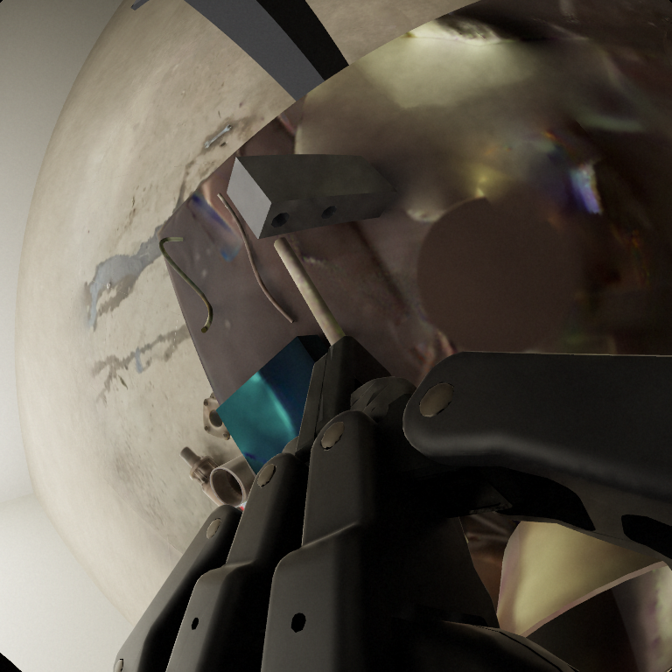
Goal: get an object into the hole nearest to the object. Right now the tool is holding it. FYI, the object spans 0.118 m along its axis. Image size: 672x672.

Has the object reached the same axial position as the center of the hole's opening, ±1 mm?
No

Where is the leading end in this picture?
x=280, y=242

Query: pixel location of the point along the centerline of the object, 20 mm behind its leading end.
x=302, y=280

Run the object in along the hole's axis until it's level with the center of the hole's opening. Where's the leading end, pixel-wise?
x=273, y=233

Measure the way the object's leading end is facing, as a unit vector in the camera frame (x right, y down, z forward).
[-0.47, -0.80, 0.38]

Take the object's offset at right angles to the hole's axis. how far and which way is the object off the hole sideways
5.0 mm left

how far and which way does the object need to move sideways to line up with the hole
5.0 mm right

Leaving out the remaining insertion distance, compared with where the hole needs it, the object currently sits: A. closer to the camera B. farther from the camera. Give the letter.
B

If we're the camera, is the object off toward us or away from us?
away from us

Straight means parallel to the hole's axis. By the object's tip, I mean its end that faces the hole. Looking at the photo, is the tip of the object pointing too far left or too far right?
It's pointing too far right.

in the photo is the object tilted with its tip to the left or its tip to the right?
right

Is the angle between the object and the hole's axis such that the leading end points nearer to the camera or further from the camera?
Further

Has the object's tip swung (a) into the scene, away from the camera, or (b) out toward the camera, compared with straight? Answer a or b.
a

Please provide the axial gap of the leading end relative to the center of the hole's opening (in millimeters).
5.4
